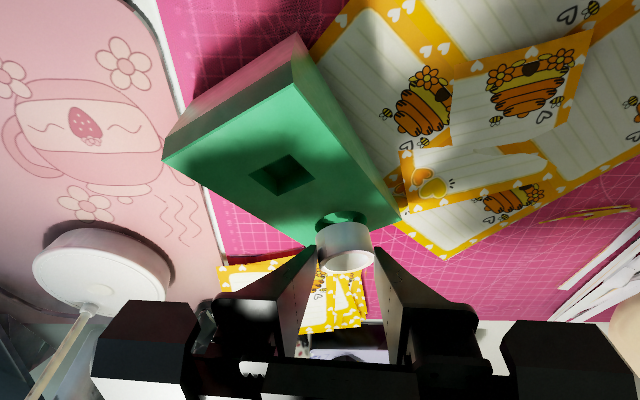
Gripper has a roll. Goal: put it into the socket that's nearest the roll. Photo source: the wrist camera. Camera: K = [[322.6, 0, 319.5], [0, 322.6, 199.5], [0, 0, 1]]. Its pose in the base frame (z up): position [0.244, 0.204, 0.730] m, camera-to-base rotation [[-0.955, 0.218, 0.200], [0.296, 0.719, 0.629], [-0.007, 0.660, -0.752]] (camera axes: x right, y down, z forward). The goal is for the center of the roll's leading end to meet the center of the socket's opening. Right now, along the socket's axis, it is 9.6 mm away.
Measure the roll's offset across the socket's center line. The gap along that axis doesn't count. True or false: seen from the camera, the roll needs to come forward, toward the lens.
False
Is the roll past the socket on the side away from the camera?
No
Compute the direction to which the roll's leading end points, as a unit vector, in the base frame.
[0.05, -0.28, -0.96]
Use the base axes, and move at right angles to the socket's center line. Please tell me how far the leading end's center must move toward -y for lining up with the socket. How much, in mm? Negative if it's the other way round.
-3.3
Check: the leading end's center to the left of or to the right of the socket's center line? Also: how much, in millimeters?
left, 0.7 mm
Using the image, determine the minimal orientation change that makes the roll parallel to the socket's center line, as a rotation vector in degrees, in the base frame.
[-1, 0, 0]
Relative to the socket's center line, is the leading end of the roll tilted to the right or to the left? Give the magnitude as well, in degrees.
0°
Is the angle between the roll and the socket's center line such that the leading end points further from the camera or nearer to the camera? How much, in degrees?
further, 1°
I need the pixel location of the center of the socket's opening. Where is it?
x=340, y=224
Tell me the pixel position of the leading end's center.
x=341, y=235
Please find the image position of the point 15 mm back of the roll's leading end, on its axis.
x=345, y=257
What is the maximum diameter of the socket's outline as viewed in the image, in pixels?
53 px
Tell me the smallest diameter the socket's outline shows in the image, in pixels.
25 px
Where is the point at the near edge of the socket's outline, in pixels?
x=338, y=211
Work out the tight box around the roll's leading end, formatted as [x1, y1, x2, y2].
[315, 221, 368, 247]
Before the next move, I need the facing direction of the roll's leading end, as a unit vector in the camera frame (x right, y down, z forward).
[-0.13, -0.82, 0.55]
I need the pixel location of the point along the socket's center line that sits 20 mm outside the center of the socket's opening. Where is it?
x=346, y=252
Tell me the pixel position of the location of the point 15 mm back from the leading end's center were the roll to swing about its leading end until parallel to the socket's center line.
x=346, y=257
